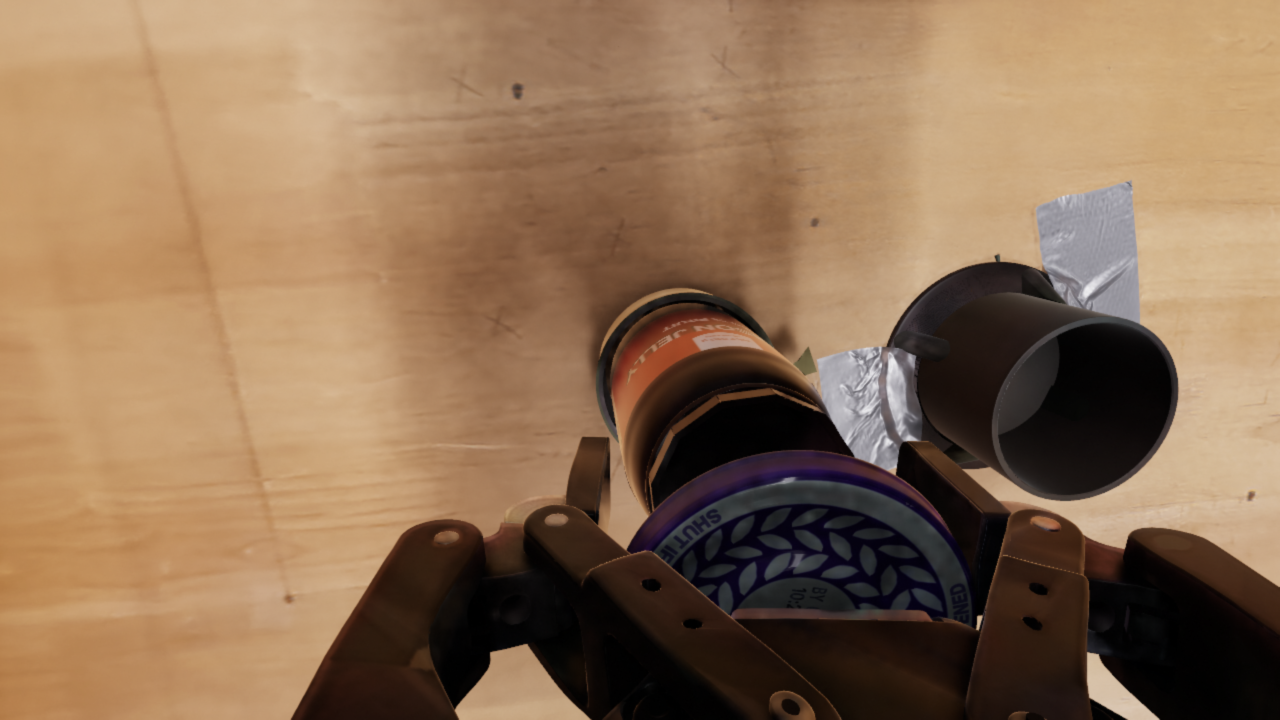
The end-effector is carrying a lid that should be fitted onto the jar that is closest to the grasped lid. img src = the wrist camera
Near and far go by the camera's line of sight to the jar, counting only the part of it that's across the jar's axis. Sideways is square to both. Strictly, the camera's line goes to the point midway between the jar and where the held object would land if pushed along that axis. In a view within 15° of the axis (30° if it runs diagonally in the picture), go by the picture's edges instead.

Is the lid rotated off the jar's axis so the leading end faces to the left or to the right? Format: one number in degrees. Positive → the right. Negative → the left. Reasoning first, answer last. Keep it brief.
Leading end at (786, 608)
10 mm back along its center line: (799, 645)
If it were straight, that would be at (804, 643)
The difference has a component of 5.7 px to the left
At about 5.64 px/mm, that's 5.7 / 5.64 = 1.0 mm
Its back end leans asin(1.0 / 10) = 6° that way, so its leading end points to the right
=> 6

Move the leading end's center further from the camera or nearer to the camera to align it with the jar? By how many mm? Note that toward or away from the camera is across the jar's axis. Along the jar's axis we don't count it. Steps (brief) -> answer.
Leading end at (786, 608), jar at (756, 495)
Gap along the axis ≈ 59.8 mm
Pushed straight on, it lands at (720, 479)
Its miss has a component of 31.7 px nearer to the camera
Scale that way ≈ 3.19 px/mm
Offset = 31.7 / 3.19 = 9.9 mm
=> 9.9 mm further

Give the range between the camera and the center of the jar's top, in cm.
19.1 cm

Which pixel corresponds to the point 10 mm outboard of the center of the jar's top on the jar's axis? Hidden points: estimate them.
(766, 512)

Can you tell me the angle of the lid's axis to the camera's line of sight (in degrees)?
39

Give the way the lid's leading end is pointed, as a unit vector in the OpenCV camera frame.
[0.00, -0.28, 0.96]

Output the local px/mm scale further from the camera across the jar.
3.1
